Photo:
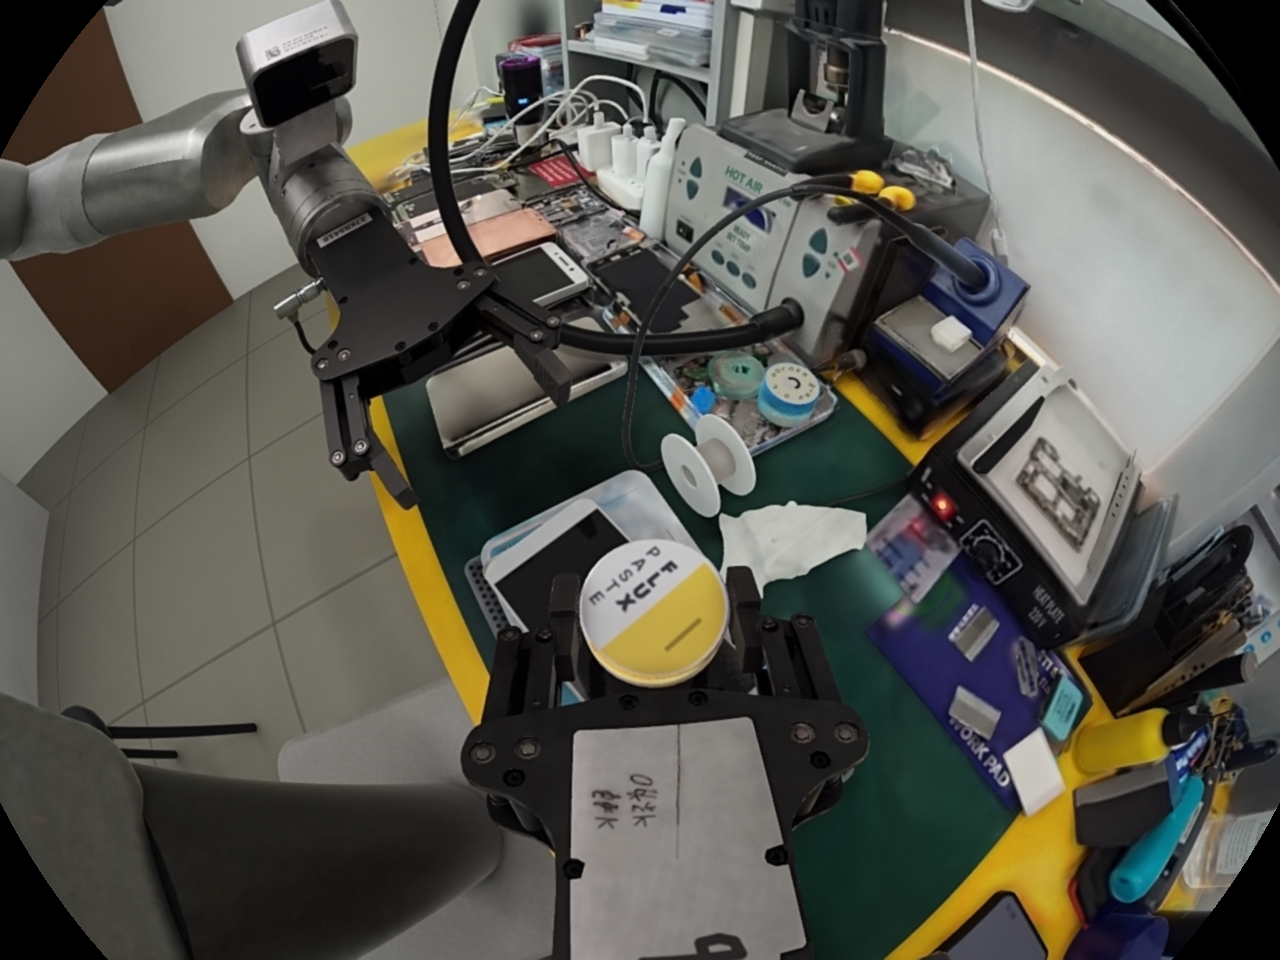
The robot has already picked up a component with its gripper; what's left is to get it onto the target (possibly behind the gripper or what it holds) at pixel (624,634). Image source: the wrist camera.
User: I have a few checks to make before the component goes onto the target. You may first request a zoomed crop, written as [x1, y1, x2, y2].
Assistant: [440, 380, 960, 900]
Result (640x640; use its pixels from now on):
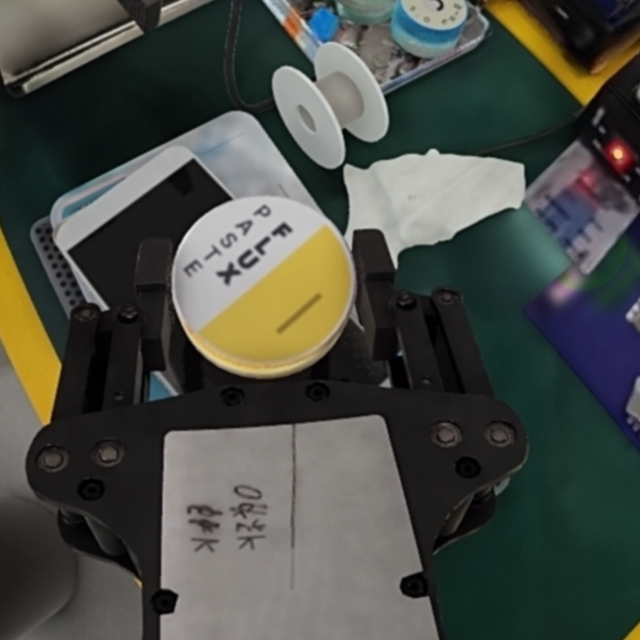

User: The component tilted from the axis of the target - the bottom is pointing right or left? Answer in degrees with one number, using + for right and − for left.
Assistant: 1

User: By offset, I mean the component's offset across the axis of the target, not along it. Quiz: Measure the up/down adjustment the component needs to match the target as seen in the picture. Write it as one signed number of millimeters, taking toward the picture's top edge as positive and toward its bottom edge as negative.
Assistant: +5.9 mm

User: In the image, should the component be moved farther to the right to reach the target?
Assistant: No
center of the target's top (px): (227,313)
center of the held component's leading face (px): (263,295)
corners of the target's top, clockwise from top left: (46,234), (182,135), (426,386), (284,520)
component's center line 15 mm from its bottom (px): (264,278)
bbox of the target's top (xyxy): [46, 135, 426, 520]
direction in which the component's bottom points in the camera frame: [0.01, 0.56, 0.83]
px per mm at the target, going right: 2.8
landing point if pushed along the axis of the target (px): (259,329)
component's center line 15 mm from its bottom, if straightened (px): (265,280)
